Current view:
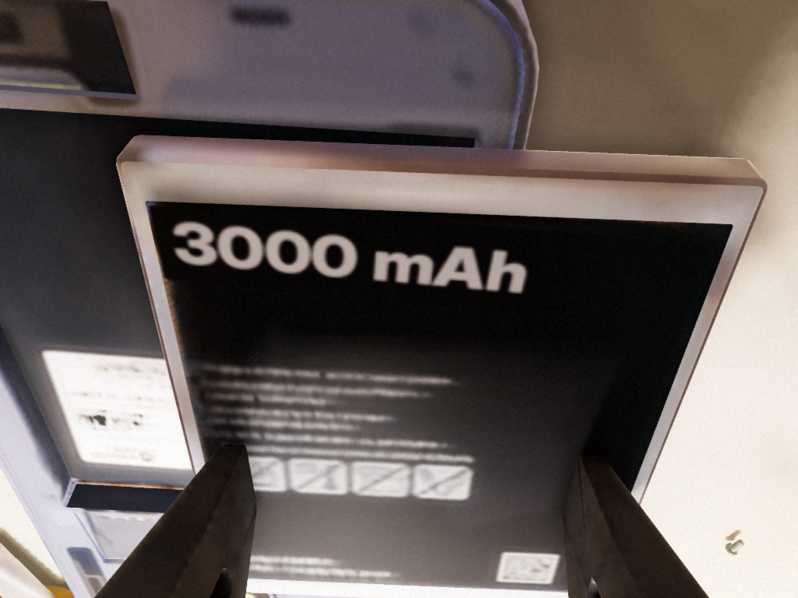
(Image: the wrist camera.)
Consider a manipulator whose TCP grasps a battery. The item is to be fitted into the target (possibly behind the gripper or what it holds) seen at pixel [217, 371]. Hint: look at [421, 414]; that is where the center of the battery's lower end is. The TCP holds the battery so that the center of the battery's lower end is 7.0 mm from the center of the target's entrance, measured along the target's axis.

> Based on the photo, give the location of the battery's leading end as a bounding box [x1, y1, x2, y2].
[129, 132, 754, 581]
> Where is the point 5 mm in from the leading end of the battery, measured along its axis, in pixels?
[421, 443]
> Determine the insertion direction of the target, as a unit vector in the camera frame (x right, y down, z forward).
[0.03, -0.66, 0.75]
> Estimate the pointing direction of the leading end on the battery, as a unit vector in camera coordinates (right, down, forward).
[0.03, -0.62, 0.79]
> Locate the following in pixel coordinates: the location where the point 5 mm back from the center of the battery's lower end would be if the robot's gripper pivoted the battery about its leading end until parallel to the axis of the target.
[421, 445]
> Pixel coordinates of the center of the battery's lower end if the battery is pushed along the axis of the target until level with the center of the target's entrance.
[422, 376]
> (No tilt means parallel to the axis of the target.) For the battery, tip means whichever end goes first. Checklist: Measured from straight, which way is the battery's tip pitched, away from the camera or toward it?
The tip is pitched 4° away from the camera.
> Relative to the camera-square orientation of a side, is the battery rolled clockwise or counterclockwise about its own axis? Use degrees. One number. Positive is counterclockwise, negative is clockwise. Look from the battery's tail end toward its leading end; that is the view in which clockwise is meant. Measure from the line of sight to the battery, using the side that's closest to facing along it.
-2
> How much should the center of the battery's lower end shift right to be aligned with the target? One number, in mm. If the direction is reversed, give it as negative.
-29.0
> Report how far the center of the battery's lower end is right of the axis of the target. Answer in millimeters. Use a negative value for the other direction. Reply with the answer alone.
29.0
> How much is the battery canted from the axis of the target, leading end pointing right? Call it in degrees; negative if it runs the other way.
1
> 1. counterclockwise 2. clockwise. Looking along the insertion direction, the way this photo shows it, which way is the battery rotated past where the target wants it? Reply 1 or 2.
1
